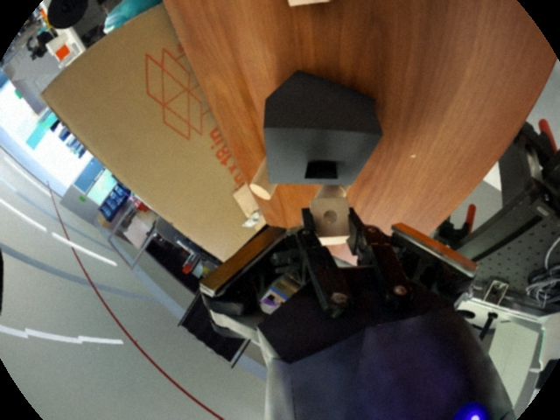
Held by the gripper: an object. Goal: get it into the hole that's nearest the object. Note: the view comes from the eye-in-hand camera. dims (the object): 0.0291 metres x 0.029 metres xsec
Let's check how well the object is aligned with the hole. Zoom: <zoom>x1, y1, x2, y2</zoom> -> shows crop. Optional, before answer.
<zoom>250, 140, 390, 280</zoom>
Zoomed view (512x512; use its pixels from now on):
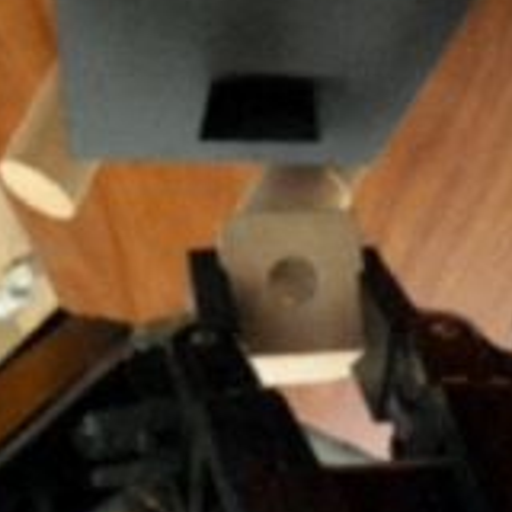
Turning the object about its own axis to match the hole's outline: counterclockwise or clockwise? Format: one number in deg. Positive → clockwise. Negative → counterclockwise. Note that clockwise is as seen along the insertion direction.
7
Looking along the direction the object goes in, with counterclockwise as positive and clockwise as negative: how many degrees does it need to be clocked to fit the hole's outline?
-7°
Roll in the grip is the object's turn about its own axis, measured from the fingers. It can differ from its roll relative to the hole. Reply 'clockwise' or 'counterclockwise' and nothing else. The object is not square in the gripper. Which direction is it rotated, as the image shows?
counterclockwise
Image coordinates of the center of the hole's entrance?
[270, 111]
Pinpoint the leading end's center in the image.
[282, 235]
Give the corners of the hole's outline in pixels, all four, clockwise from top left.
[212, 72], [351, 78], [318, 144], [197, 141]
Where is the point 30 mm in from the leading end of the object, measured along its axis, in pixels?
[291, 369]
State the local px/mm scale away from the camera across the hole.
2.1
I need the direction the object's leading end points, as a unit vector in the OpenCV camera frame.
[0.00, -0.94, 0.35]
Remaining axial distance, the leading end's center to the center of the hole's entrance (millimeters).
31.4 mm
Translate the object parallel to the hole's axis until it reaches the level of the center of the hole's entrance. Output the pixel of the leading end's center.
[271, 112]
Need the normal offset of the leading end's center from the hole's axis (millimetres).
0.6 mm
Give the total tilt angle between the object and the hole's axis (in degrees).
1 degree
